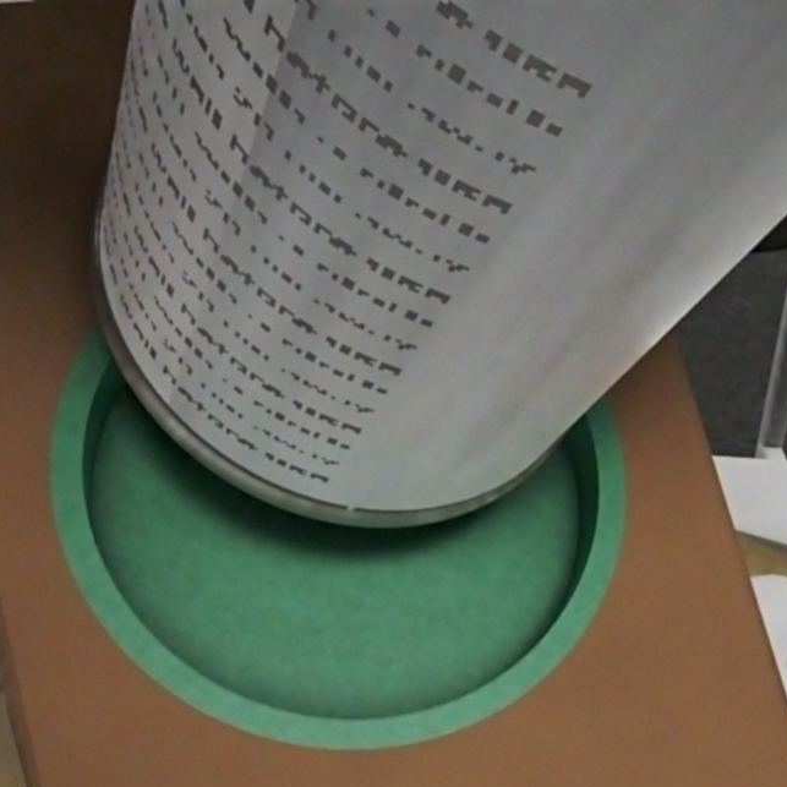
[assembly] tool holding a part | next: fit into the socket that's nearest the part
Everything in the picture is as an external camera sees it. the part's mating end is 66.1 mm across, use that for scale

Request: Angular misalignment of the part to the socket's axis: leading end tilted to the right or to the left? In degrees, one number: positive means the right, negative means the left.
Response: -9

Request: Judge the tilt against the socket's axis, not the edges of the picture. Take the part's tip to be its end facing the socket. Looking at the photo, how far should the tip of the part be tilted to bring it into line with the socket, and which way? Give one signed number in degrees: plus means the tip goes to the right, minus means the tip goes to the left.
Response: 9°

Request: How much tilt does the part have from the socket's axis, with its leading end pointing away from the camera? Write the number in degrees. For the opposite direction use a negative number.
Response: -3

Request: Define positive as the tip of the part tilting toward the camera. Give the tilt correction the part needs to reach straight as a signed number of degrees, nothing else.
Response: -3

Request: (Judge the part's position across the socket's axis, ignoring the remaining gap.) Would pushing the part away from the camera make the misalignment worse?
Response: Yes

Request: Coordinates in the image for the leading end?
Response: [358, 288]

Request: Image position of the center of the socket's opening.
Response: [353, 469]

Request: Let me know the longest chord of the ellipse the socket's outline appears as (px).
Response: 520 px

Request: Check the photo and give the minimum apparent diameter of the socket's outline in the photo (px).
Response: 475 px

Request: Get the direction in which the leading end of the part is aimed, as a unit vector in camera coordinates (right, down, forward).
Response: [-0.41, 0.24, 0.88]

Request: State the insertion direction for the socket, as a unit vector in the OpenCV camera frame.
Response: [-0.26, 0.24, 0.94]

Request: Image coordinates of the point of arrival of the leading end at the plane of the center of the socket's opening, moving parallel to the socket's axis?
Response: [354, 313]

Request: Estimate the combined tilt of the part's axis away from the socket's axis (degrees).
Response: 9°
